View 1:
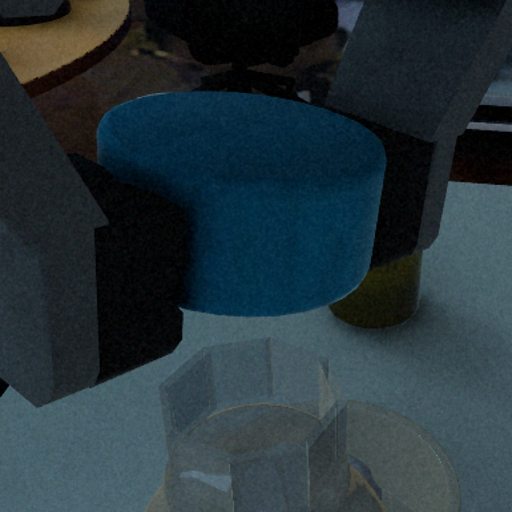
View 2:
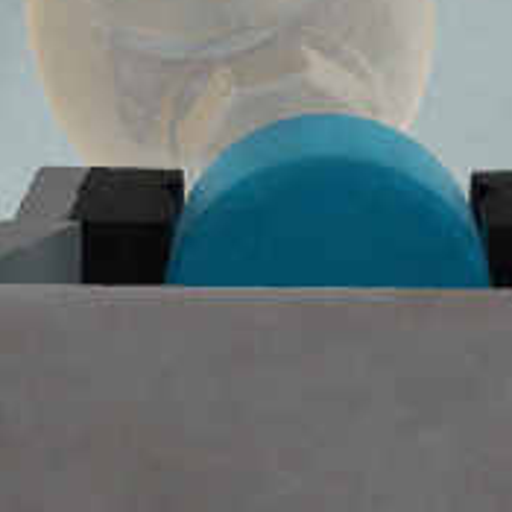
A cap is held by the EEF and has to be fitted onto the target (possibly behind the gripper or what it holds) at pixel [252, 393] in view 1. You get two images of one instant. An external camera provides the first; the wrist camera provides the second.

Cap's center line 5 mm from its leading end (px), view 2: (326, 277)
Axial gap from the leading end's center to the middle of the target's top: 22 mm
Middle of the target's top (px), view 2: (292, 176)
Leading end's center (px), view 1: (238, 253)
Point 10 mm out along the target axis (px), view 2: (304, 210)
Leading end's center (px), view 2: (326, 256)
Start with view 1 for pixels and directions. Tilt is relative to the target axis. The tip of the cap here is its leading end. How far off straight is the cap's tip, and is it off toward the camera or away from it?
4°, toward the camera
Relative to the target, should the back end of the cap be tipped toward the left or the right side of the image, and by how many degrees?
Toward the left side, 7 degrees
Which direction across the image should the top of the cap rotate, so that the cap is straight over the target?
Left
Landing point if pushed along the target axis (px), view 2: (296, 176)
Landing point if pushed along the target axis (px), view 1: (250, 395)
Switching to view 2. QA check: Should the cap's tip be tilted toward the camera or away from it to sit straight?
The tip should be tilted 4° toward the camera.
